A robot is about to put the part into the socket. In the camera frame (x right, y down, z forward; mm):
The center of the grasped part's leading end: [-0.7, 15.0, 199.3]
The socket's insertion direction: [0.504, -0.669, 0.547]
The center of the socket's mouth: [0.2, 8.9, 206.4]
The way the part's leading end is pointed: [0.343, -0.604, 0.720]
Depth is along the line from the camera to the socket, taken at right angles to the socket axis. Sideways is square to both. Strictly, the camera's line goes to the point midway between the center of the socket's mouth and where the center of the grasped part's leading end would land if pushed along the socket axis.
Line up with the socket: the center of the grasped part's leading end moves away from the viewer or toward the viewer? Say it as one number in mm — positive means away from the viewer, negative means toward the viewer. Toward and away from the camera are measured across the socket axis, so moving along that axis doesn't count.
+2.9
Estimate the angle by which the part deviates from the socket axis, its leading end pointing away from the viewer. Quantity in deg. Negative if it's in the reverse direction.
+13
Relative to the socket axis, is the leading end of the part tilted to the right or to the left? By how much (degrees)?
Left, 6 degrees
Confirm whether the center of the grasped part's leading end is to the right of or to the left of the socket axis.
Right
